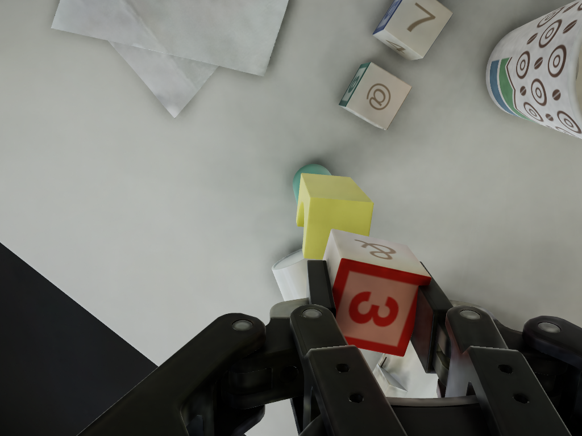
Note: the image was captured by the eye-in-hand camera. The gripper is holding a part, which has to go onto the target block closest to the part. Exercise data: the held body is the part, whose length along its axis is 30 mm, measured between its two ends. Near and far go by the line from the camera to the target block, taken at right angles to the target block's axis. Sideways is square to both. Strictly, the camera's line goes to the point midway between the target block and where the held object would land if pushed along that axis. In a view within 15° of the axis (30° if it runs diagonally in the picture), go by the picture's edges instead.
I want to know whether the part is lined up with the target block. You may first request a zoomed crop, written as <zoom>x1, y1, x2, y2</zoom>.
<zoom>250, 150, 440, 340</zoom>
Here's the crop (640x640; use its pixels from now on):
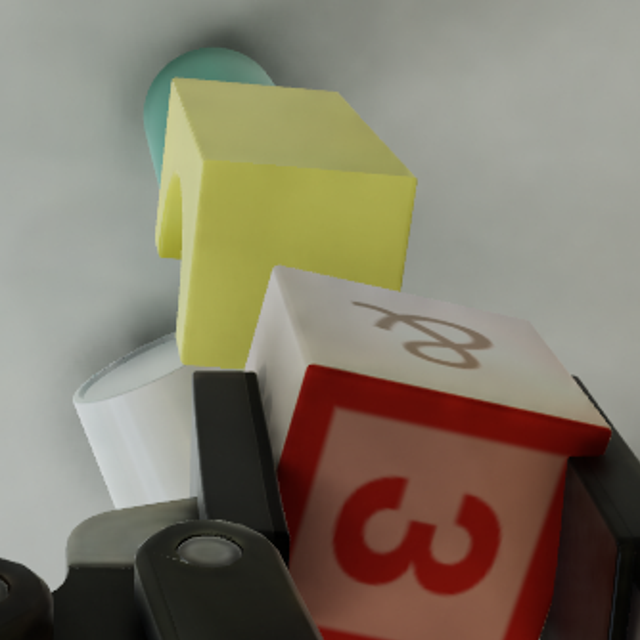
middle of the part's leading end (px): [366, 412]

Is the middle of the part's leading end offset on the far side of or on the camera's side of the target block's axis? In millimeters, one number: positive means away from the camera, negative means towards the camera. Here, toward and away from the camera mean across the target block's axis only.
7

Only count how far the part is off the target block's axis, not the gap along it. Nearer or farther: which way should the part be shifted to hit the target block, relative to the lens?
Nearer
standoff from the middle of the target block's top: 33 mm

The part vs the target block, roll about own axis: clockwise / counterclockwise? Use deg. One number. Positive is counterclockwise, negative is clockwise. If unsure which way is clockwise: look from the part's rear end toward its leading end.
-8

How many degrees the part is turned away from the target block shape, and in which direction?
8° clockwise
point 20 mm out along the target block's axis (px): [322, 321]
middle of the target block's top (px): [298, 272]

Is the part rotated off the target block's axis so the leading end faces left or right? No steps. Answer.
right

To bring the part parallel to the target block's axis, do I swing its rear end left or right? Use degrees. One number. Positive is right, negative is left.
2

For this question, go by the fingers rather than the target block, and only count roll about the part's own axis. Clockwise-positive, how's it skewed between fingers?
+13°

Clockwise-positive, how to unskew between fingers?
-13°
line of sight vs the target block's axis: 19°
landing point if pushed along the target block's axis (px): [320, 318]

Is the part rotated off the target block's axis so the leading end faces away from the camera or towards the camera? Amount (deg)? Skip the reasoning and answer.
0°
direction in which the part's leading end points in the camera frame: [-0.02, -0.29, 0.96]
